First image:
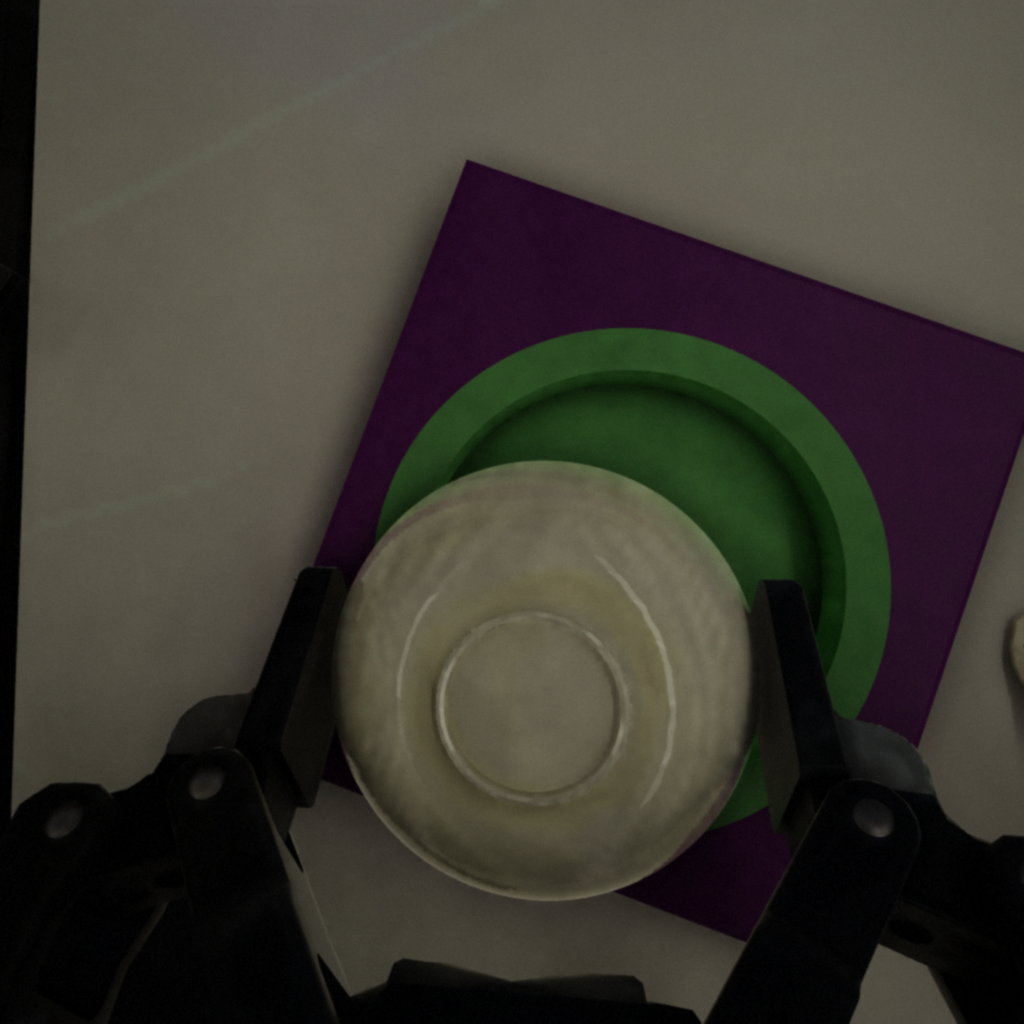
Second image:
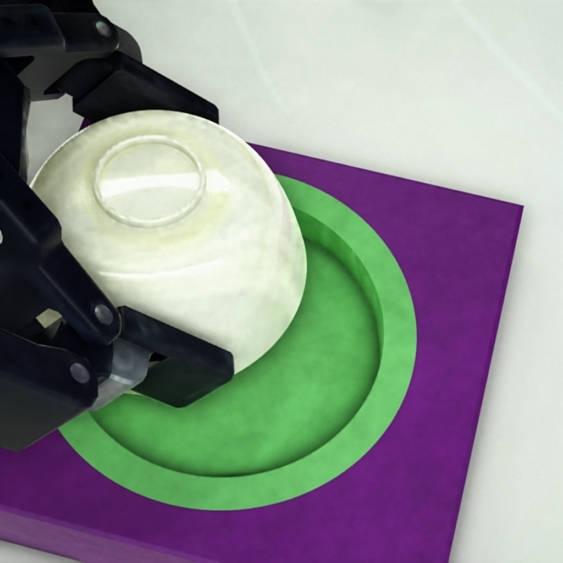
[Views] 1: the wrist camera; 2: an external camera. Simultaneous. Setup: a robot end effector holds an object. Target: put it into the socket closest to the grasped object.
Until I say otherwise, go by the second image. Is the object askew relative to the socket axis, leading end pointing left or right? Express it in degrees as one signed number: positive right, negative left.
0

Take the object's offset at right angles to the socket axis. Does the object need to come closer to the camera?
Yes.

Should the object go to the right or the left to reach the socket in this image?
The right

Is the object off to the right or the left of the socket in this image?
The left

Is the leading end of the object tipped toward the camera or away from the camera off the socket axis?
toward

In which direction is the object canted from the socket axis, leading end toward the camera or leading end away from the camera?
toward

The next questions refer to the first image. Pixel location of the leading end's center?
[543, 668]

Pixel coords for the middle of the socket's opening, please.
[629, 580]

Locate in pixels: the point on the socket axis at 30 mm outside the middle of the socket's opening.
[654, 586]

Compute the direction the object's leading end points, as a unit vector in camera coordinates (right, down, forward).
[0.09, 0.06, 0.99]

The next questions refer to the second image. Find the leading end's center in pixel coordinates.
[157, 265]

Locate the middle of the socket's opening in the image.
[224, 327]

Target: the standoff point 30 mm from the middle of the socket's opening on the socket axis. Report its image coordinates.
[223, 269]

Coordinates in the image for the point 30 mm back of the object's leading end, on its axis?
[152, 196]

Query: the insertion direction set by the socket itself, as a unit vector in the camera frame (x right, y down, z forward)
[-0.03, 0.51, 0.86]

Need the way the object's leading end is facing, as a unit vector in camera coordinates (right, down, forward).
[-0.03, 0.57, 0.82]

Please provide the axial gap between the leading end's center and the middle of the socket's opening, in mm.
6 mm

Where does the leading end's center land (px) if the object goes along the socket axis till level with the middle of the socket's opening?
[158, 276]

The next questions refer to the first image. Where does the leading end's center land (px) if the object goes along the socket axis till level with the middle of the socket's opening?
[543, 663]
